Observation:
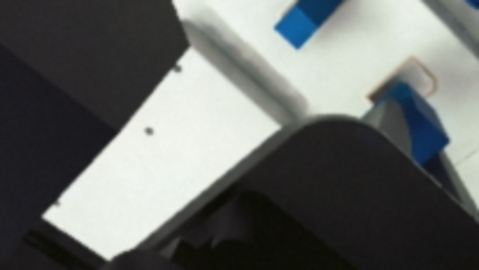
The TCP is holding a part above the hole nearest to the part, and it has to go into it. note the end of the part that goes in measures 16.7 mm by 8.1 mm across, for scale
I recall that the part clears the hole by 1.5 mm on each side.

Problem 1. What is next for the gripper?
Tilt the part's rear end 14 degrees left and 9 degrees farther from the camera, pivoting on its leading end. Roll it 2 degrees counterclockwise, as seen from its rear end. Move the part 2.2 mm right and 1.2 mm farther from the camera. Then guide it straight in.
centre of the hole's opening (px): (402, 92)
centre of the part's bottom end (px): (389, 109)
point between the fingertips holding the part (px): (393, 129)
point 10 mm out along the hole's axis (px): (397, 108)
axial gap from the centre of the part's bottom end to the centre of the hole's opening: 14.0 mm
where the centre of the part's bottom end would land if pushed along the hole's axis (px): (396, 86)
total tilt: 17 degrees
